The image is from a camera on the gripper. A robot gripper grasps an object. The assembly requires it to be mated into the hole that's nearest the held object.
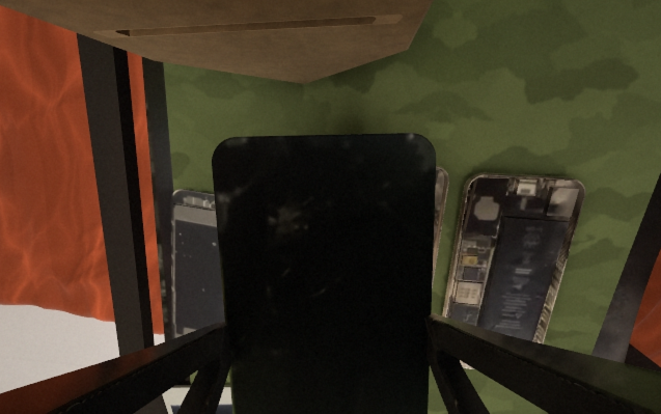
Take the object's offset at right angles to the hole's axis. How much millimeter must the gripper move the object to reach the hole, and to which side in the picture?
24 mm to the left
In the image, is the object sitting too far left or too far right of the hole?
Right
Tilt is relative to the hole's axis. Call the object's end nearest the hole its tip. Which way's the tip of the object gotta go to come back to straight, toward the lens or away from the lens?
Toward
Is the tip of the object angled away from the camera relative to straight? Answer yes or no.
yes
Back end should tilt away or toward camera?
away
